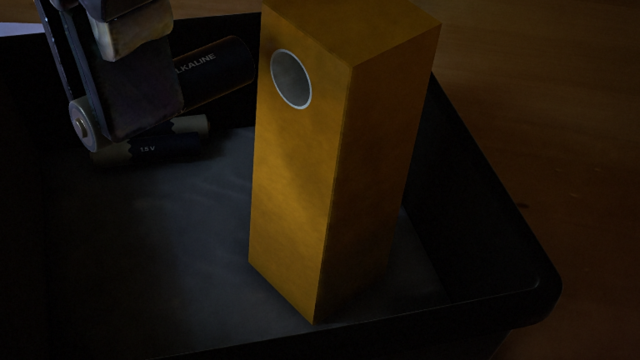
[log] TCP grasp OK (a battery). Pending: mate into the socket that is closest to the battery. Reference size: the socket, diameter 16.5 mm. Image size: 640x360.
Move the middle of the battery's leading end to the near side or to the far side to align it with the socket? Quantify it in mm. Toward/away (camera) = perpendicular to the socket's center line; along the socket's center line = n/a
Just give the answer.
4.5 mm to the near side

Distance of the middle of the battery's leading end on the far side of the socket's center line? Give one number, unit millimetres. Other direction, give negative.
4.5

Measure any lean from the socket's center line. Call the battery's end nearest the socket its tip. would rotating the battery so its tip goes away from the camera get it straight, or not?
yes

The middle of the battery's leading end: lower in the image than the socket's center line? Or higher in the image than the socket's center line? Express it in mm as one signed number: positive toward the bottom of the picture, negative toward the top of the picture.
-10.9

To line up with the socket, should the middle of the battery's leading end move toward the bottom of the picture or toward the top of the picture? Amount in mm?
10.9 mm down

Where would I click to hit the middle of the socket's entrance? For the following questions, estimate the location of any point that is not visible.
(290, 79)

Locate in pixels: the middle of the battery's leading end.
(241, 59)

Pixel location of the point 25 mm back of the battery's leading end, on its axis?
(164, 92)

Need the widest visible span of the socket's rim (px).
59

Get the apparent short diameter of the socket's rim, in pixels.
31

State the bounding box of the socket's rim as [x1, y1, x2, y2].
[271, 51, 309, 106]

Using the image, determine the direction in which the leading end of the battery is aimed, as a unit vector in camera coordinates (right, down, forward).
[0.78, -0.42, 0.47]

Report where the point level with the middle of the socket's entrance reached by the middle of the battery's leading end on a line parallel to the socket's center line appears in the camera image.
(266, 47)
